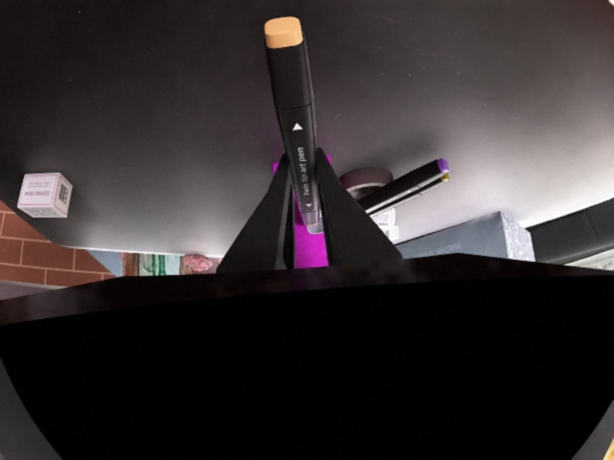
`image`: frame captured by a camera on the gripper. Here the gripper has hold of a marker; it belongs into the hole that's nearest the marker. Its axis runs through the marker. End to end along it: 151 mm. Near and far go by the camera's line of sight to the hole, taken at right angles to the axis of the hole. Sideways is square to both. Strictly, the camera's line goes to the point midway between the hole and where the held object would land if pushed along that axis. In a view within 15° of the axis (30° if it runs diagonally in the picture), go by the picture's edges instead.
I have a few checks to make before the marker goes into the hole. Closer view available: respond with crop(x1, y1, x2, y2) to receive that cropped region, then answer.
crop(280, 170, 380, 270)
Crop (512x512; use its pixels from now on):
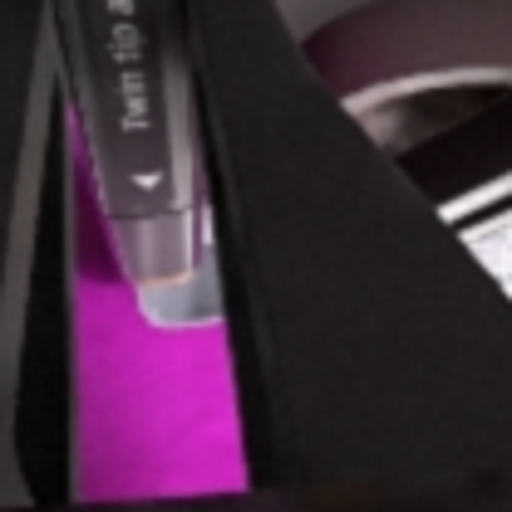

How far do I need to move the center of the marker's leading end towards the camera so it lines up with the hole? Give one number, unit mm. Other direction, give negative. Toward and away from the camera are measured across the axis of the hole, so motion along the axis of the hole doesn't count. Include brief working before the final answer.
Leading end at (159, 253), hole at (194, 266)
Gap along the axis ≈ 2.5 mm
Pushed straight in, it lands at (161, 258)
Its miss has a component of 19.7 px further from the camera
Scale that way ≈ 6.57 px/mm
Offset = 19.7 / 6.57 = 3.0 mm
Answer: 3.0

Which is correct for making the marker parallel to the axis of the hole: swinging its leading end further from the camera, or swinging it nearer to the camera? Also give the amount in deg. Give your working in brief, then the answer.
If it were straight, the marker would be seen about 18° from end-on
It's seen about 22° from end-on
Its tail end leans 22 - 18 = 4° further from the camera, so its leading end points nearer to the camera
Answer: 4° further

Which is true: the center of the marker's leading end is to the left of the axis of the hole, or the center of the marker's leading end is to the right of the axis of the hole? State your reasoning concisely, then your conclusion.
Leading end at (159, 253), hole at (194, 266)
Gap along the axis ≈ 2.5 mm
Pushed straight in, it lands at (161, 258)
Its miss has a component of 27.6 px to the left
Scale that way ≈ 6.92 px/mm
Offset = 27.6 / 6.92 = 4.0 mm
Answer: Left

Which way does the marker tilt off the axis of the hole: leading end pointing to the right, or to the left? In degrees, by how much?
6° left

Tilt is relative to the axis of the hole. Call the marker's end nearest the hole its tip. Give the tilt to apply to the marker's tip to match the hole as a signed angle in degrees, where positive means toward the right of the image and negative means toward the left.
+6°

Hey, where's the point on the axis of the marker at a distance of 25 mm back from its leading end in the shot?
(148, 180)

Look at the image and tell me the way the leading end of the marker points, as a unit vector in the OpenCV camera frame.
[0.07, 0.34, 0.94]

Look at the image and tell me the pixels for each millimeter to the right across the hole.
6.9

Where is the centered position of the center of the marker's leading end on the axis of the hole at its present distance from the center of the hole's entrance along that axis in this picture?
(192, 261)
